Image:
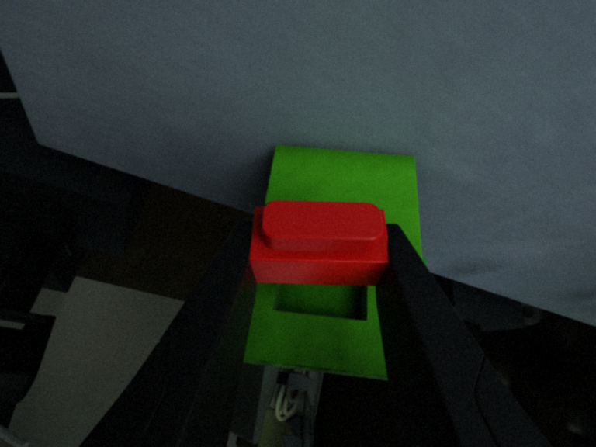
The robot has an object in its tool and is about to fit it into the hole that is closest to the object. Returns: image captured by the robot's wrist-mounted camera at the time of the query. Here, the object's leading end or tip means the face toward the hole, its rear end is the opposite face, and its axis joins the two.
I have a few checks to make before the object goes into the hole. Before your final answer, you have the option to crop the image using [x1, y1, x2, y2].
[210, 170, 410, 370]
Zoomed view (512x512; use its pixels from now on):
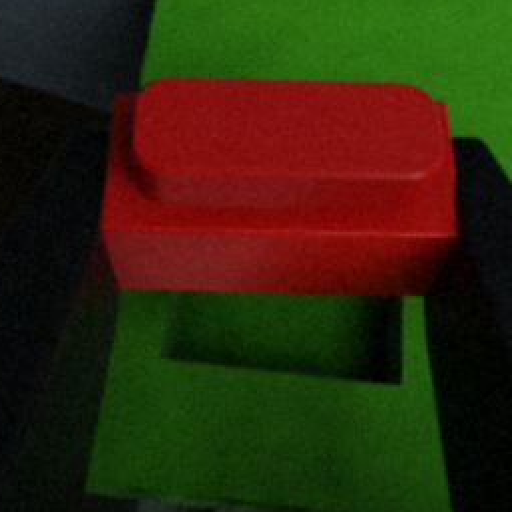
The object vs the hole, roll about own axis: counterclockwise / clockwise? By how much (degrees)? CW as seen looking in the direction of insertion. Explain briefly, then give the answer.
Across its leading end, its midline runs from (121, 225) to (420, 233)
Matched to the hole, that would run from (122, 214) to (420, 245)
So it's rolled about 5° counterclockwise
So: 5 deg counterclockwise
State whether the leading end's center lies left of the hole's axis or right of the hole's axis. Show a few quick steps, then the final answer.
Leading end at (270, 229), hole at (284, 315)
Gap along the axis ≈ 33.6 mm
Pushed straight in, it lands at (260, 311)
Its miss has a component of 24.6 px left
Scale that way ≈ 6.86 px/mm
Offset = 24.6 / 6.86 = 3.6 mm
So: Left
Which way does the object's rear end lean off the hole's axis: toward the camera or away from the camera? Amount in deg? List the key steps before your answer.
Leading end at (270, 229)
20 mm back along its center line: (281, 136)
If it were straight, that would be at (279, 147)
The difference has a component of 12.1 px away from the camera
At about 10.12 px/mm, that's 12.1 / 10.12 = 1.2 mm
Its rear end leans asin(1.2 / 20) = 3° that way, so its leading end points toward the camera
So: 3 deg away
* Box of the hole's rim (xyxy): [160, 250, 403, 385]
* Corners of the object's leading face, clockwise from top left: (127, 166), (413, 174), (426, 298), (114, 289)
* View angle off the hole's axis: 15 deg
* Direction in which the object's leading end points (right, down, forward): [0.00, 0.51, 0.86]
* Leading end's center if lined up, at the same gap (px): (302, 235)
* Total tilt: 3 deg
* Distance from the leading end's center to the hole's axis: 3.6 mm
